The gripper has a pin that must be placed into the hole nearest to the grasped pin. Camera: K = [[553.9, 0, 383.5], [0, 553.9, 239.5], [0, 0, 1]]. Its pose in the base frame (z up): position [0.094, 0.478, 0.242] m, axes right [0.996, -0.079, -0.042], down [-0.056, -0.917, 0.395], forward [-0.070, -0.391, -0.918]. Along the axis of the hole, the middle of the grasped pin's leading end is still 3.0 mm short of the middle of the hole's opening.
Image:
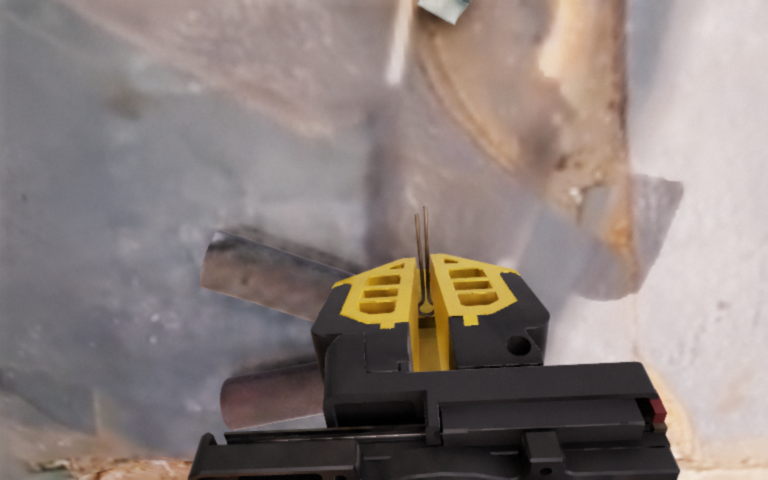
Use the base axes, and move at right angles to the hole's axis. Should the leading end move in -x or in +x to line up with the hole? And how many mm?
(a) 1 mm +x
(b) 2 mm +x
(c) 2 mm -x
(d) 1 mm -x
b

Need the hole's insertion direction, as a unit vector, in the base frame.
[0.00, -0.95, -0.31]

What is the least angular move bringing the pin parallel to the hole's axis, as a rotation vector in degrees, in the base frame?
[9, 0, 0]

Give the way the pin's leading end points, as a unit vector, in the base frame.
[0.00, -0.99, -0.16]

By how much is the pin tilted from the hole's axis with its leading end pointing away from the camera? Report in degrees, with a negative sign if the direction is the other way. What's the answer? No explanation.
-9

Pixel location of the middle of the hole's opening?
(432, 322)

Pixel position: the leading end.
(427, 316)

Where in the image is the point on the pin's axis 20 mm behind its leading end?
(424, 275)

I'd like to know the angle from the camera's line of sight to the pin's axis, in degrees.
49

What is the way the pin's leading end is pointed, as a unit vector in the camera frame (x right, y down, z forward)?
[0.09, 0.84, 0.54]

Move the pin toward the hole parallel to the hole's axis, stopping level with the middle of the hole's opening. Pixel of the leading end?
(427, 321)

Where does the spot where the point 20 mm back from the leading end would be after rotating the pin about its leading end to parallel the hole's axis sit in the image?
(425, 280)

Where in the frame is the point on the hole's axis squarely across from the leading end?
(431, 317)
